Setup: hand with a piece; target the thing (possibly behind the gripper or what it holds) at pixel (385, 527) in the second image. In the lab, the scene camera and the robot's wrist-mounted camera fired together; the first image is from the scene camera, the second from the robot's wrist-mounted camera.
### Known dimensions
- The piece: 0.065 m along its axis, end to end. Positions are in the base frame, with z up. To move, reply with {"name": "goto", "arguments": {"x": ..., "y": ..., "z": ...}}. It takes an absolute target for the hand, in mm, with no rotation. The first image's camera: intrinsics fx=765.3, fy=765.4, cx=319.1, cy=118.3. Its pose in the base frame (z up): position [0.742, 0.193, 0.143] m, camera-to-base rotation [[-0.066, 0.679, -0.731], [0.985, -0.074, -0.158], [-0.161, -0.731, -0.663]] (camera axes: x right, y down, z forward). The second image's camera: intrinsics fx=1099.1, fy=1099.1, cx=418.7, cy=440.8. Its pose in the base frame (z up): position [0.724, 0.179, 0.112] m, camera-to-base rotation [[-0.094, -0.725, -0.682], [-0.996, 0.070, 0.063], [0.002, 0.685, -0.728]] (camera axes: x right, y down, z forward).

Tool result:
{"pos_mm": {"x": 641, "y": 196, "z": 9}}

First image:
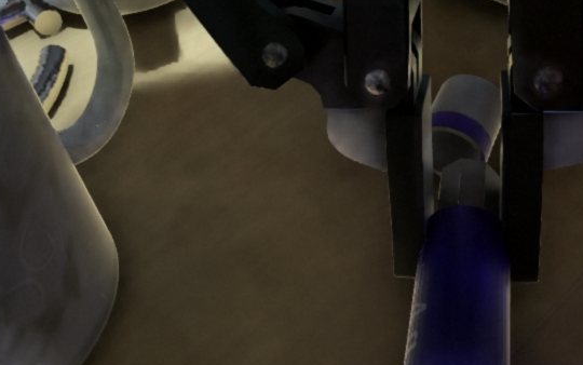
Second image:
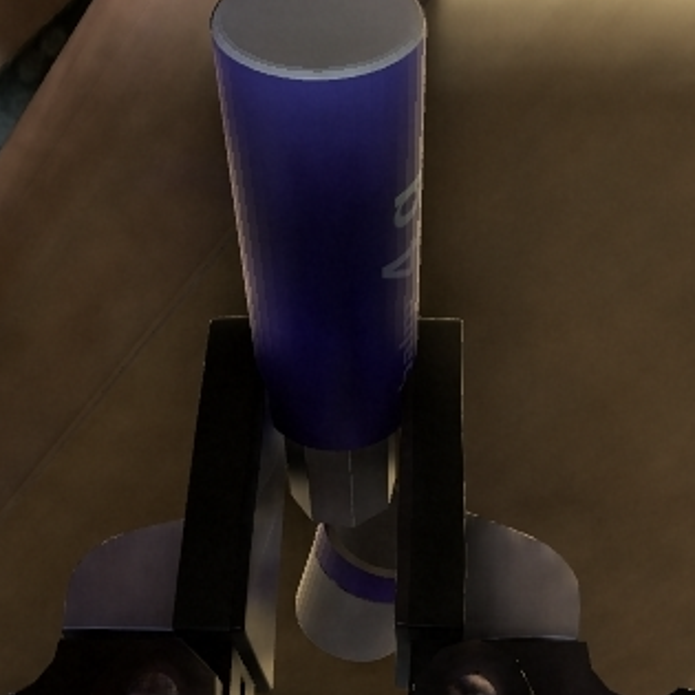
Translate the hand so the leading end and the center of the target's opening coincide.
{"name": "goto", "arguments": {"x": 629, "y": 192, "z": 5}}
